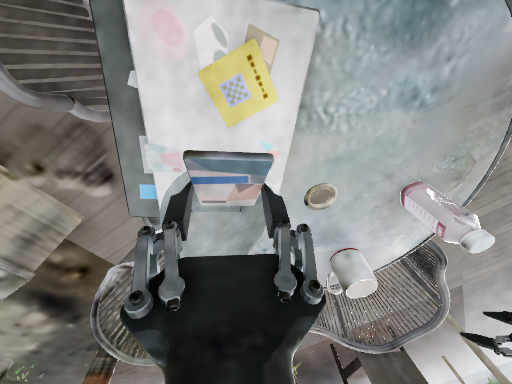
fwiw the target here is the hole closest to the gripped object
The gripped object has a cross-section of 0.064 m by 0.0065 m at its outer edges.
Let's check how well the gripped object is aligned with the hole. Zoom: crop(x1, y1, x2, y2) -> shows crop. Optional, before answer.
crop(180, 120, 300, 240)
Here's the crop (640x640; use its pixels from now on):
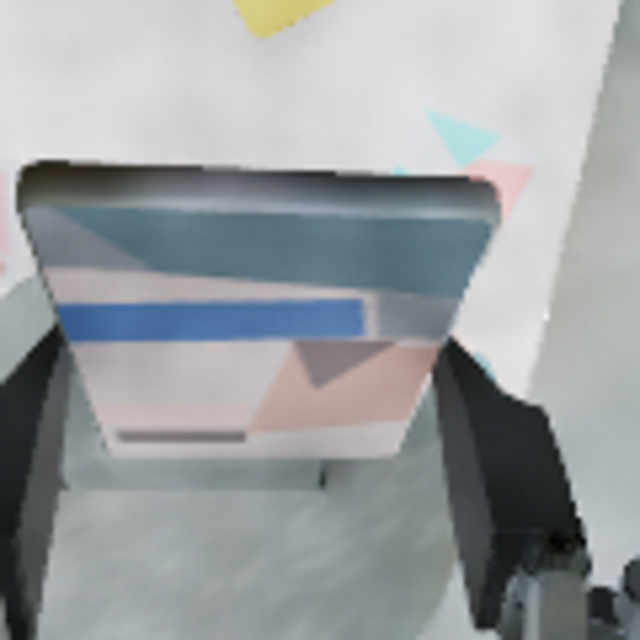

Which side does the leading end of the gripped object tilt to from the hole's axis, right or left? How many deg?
left, 0.9°

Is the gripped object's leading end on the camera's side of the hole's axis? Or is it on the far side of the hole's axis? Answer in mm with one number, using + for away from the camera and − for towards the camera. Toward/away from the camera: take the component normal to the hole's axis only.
-2

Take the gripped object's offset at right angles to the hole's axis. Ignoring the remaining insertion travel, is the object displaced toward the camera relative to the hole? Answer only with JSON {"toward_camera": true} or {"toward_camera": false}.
{"toward_camera": true}

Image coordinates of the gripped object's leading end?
(253, 444)

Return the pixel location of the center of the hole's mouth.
(190, 473)

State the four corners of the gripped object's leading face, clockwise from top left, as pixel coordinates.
(111, 430), (390, 431), (392, 458), (110, 458)

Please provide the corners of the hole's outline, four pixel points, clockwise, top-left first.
(52, 457), (326, 458), (326, 488), (49, 489)

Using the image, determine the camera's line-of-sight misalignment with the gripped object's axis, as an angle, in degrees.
18.1°

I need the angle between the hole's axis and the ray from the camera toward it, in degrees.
18.3°

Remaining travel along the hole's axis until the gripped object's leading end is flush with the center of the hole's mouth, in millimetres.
Can't tell exactly at this size: about 9 to 36 mm. A closer look would help.

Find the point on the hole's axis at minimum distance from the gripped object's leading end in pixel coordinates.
(185, 441)

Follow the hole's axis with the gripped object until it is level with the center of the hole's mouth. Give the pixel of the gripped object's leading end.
(254, 476)

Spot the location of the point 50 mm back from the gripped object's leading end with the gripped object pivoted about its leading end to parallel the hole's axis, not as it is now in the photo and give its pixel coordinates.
(253, 351)
